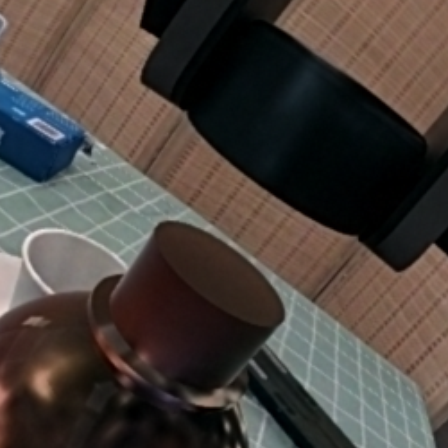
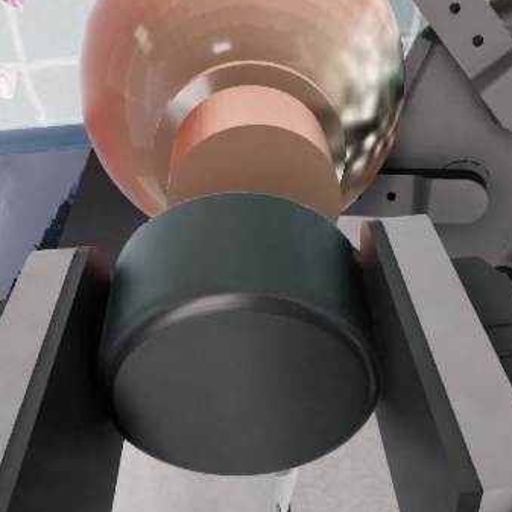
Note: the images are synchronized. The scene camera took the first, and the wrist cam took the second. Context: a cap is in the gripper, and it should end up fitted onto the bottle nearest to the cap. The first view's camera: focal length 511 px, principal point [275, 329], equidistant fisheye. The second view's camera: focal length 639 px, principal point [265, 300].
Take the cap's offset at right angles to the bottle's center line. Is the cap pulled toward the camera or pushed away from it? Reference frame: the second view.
pushed
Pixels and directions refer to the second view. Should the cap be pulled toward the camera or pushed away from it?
pulled
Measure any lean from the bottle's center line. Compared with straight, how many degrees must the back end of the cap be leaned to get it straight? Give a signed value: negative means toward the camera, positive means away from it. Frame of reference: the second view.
-3.3°
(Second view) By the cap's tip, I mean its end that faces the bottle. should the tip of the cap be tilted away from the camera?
yes
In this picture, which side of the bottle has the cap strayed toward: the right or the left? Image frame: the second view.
It has strayed toward the left.
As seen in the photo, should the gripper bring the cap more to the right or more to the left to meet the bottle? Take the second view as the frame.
It should bring it more to the right.
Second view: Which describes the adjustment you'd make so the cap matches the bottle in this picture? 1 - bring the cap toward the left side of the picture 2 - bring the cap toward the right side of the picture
2
